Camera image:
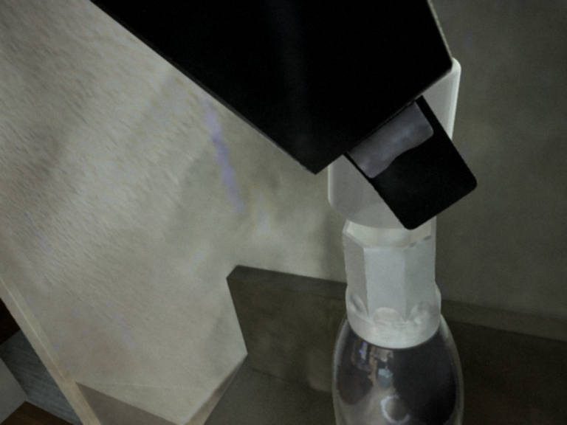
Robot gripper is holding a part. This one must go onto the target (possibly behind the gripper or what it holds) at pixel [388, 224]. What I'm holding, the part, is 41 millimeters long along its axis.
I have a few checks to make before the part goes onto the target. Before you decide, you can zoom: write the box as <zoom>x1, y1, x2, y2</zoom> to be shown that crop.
<zoom>310, 130, 480, 300</zoom>
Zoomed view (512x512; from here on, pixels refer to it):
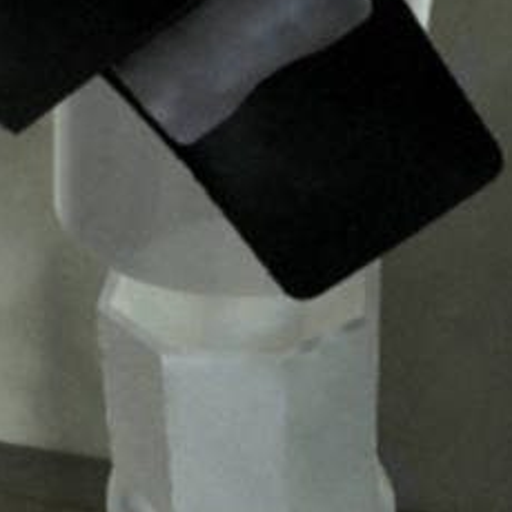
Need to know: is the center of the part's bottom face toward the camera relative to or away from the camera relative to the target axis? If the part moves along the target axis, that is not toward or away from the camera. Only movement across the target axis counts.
away
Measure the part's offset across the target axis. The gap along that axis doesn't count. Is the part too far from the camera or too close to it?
Too far from the camera, by 5.6 mm.
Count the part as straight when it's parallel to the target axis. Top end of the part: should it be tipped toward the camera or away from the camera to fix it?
away
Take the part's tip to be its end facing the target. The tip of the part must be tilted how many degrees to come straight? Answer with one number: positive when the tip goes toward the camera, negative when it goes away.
+5.6°
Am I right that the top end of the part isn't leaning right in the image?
No
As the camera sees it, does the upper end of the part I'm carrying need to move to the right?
No
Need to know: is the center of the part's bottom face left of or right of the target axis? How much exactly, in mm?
left, 1.1 mm
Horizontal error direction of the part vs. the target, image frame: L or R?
L
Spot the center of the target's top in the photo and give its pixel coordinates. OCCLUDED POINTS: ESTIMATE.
x=237, y=283
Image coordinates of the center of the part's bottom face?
x=223, y=194
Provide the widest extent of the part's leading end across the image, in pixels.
346 px
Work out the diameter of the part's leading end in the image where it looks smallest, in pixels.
184 px
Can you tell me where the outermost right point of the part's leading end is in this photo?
x=400, y=198
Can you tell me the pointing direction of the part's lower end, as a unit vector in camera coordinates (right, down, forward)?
[0.09, 0.81, 0.57]
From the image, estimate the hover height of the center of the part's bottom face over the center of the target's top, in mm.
7.8 mm
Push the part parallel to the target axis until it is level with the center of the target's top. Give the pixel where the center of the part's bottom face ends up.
x=225, y=257
